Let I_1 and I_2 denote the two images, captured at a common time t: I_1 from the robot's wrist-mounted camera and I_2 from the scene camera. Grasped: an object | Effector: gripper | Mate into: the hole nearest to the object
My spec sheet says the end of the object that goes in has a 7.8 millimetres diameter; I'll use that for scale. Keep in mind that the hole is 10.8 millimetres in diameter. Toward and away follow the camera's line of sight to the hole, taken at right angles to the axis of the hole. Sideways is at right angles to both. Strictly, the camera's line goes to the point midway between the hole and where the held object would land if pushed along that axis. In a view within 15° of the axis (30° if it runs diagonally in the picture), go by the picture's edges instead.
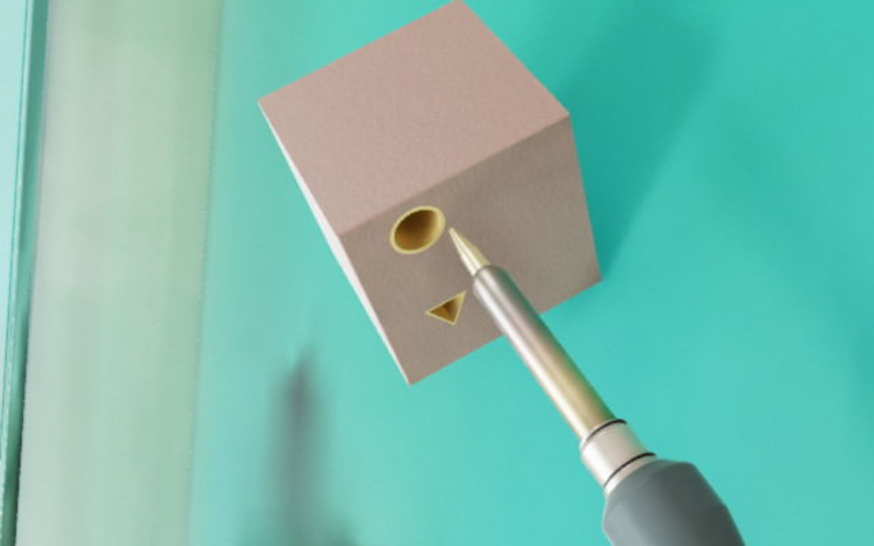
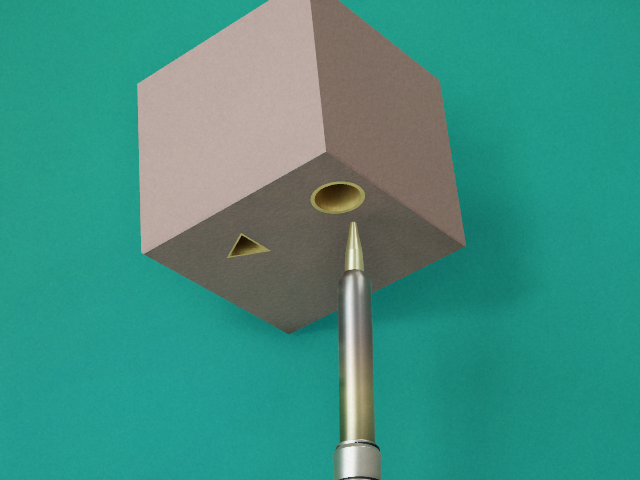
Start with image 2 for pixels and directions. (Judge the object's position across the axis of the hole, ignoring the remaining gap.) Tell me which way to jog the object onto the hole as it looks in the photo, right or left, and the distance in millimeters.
Left, 3.0 millimeters
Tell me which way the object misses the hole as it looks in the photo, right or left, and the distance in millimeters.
Right, 3.0 millimeters
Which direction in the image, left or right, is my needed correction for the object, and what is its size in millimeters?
Left, 3.0 mm
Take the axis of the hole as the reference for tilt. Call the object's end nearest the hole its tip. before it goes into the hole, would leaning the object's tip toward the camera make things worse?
yes
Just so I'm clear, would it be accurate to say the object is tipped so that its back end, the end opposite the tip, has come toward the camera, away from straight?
No
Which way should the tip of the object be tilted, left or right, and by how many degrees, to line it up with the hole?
Left, 5 degrees
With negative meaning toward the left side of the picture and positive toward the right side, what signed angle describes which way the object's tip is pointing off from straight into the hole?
+5°
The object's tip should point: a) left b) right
a
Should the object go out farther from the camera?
No
